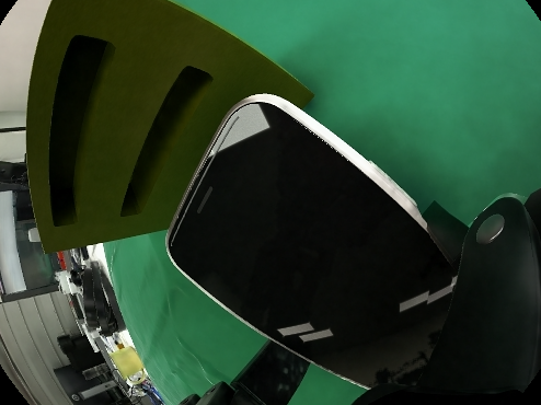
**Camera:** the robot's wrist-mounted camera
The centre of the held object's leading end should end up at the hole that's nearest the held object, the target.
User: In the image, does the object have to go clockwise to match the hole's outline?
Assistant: No.

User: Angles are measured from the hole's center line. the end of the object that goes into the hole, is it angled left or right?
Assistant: left

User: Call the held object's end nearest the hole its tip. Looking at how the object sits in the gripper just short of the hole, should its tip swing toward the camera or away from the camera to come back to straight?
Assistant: Its tip should swing 7° away from the camera.

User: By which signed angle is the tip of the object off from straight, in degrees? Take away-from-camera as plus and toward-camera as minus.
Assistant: -7°

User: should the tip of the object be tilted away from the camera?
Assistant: yes

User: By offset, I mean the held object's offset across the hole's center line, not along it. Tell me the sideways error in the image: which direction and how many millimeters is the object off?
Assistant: Right, 10 mm

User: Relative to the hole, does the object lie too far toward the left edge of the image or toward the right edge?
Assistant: It lies too far toward the right edge.

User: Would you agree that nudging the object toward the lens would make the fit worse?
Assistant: Yes

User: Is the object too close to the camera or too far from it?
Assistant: Too close
